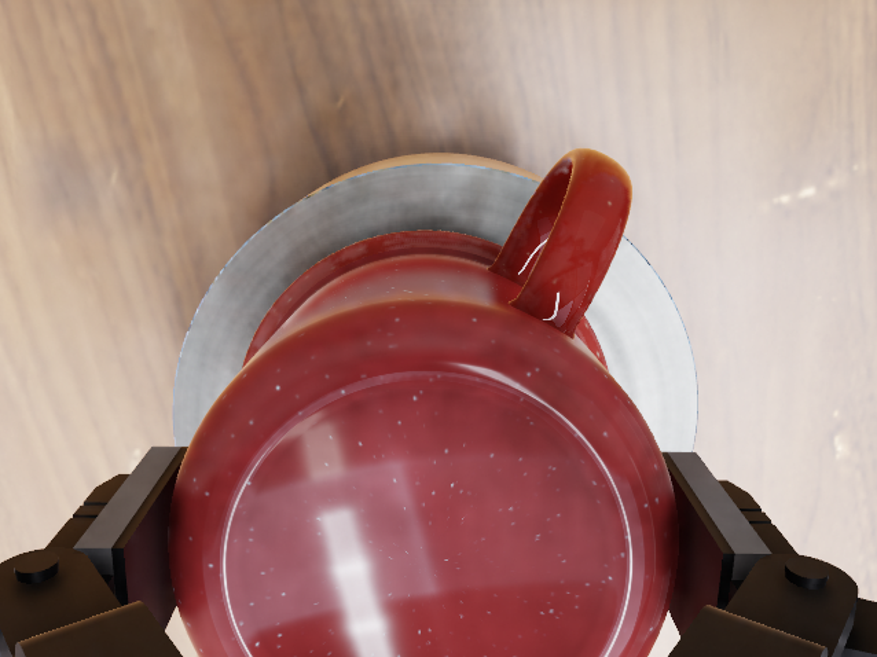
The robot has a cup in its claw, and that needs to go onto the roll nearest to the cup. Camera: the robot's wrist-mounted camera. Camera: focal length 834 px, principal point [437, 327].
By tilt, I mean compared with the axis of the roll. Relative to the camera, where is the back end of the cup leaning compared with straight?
Toward the camera
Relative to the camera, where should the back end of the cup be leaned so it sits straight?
Away from the camera
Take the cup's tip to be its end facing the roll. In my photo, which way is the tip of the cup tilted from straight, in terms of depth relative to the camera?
Away from the camera
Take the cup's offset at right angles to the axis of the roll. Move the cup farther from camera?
Yes
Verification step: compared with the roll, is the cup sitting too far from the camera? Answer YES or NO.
NO
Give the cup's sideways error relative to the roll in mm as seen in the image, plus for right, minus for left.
-2.4 mm
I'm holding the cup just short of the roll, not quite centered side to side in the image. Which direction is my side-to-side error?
Leftward.
